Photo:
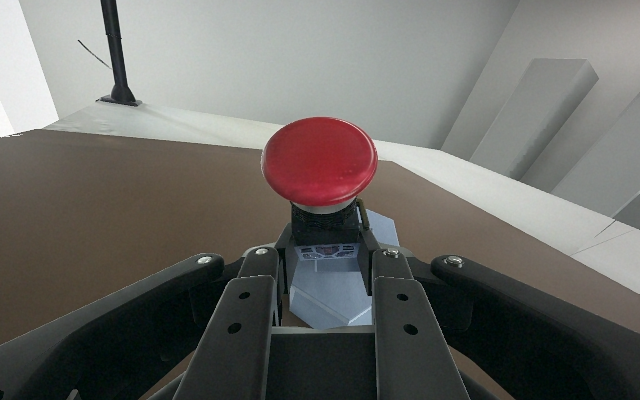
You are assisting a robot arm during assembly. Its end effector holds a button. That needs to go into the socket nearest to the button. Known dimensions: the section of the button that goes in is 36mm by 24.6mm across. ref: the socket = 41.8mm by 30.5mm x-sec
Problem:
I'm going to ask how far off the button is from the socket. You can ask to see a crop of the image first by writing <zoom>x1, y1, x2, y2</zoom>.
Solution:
<zoom>220, 100, 410, 290</zoom>
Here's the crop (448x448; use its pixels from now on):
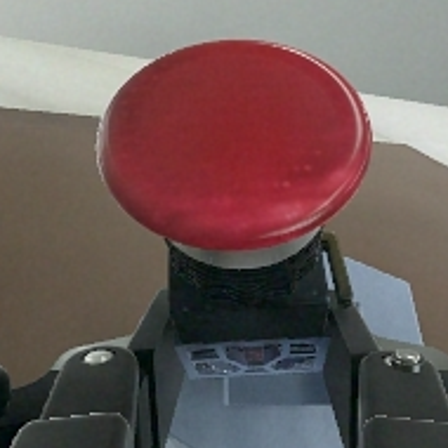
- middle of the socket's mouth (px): (293, 350)
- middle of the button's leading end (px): (253, 336)
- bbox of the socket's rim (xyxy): [219, 300, 377, 406]
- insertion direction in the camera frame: [0.08, 0.58, 0.81]
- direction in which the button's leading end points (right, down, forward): [0.09, 0.56, 0.82]
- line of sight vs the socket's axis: 22°
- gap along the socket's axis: 8.2 mm
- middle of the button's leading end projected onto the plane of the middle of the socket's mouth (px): (254, 347)

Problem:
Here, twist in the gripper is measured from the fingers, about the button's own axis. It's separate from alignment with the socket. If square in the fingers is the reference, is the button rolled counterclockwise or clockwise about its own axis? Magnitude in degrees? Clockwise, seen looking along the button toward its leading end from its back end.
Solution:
counterclockwise, 2°

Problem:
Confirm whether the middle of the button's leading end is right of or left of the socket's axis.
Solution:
left

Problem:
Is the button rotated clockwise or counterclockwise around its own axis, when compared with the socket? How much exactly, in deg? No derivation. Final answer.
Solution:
counterclockwise, 2°

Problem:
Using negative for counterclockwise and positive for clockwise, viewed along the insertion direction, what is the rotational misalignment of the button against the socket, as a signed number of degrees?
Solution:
-2°
